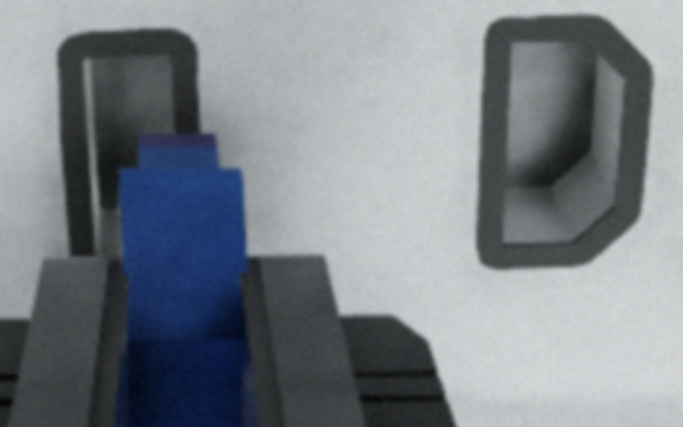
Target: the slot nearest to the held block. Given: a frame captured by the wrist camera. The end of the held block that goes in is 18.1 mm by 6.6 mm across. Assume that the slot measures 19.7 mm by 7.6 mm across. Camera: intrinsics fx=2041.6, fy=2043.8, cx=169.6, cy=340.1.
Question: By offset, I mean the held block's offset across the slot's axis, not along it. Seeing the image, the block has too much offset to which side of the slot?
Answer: The right
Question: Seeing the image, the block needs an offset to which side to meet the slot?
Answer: The left
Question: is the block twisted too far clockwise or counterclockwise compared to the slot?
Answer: clockwise
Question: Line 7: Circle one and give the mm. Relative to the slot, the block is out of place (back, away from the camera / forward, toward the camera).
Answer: Back, away from the camera, 4 mm
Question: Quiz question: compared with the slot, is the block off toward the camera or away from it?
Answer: Away from it
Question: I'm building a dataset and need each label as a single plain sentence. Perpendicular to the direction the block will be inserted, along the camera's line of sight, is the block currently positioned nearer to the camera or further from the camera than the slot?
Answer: It is positioned further from the camera.
